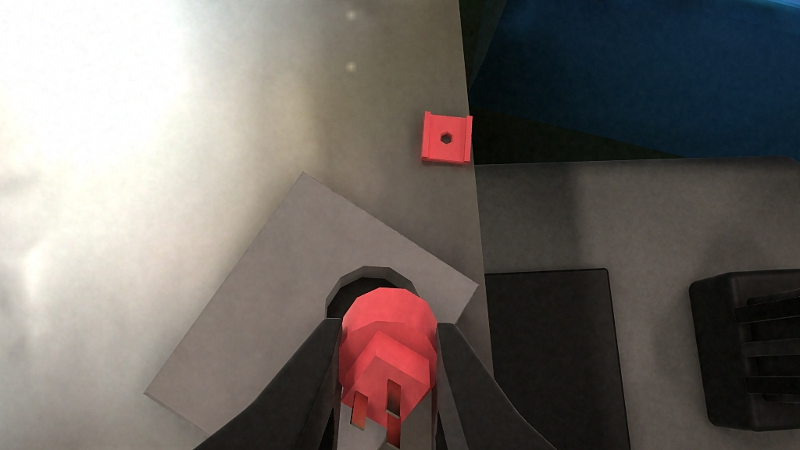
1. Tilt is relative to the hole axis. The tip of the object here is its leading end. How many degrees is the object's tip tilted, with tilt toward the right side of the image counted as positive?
5°

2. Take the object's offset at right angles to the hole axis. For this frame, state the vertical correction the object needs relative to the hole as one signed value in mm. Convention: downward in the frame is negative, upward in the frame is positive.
+5 mm

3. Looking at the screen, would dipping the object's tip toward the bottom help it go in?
Yes

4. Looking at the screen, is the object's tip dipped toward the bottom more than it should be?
No

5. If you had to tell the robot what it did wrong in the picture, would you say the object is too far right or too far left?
I'd say it's too far right.

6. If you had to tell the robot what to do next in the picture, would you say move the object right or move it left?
I'd say move it left.
